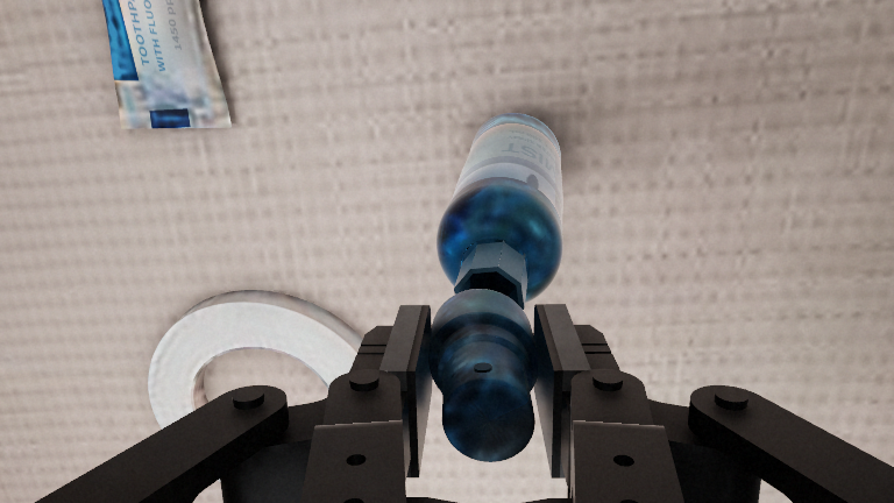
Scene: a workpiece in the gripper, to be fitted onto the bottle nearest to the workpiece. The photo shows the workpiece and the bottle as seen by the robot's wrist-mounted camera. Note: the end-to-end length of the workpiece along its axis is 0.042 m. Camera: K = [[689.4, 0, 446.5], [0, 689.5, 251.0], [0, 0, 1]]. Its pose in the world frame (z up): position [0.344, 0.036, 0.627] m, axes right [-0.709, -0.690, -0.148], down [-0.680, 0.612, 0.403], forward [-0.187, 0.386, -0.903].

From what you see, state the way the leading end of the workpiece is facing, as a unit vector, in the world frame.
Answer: [-0.03, 0.18, -0.98]
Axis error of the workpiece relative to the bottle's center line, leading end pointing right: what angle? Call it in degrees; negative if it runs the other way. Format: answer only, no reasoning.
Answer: -5
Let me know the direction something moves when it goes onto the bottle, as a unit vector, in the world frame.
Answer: [0.00, 0.00, -1.00]
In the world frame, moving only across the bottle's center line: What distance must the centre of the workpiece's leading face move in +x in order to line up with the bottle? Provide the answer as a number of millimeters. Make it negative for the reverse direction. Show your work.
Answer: Move right ≈ 0.1 mm, along [-0.81, -0.58, 0.00]
Move away from the camera ≈ -1.8 mm, along [-0.58, 0.81, 0.00]
x: 0.1 × -0.81 + -1.8 × -0.58 = 1.0 mm
So: 1.0
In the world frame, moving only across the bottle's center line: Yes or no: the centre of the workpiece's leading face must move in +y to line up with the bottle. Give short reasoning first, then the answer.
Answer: Move right ≈ 0.1 mm, along [-0.81, -0.58, 0.00]
Move away from the camera ≈ -1.8 mm, along [-0.58, 0.81, 0.00]
y: 0.1 × -0.58 + -1.8 × 0.81 = -1.5 mm
So: No
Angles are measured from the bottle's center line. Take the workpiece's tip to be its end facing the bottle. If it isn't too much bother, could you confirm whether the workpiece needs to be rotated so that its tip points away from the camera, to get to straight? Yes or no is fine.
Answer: No
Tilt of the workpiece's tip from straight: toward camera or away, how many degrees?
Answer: Away, 9°
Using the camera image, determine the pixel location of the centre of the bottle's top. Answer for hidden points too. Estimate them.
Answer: [489, 299]
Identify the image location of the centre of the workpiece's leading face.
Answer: [481, 334]
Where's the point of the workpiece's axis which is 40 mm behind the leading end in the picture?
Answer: [482, 416]
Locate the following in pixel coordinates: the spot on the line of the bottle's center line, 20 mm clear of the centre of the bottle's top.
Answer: [481, 338]
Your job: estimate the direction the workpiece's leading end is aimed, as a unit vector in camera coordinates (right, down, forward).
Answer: [0.04, -0.27, 0.96]
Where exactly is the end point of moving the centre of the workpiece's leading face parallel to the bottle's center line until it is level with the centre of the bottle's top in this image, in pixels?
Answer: [487, 305]
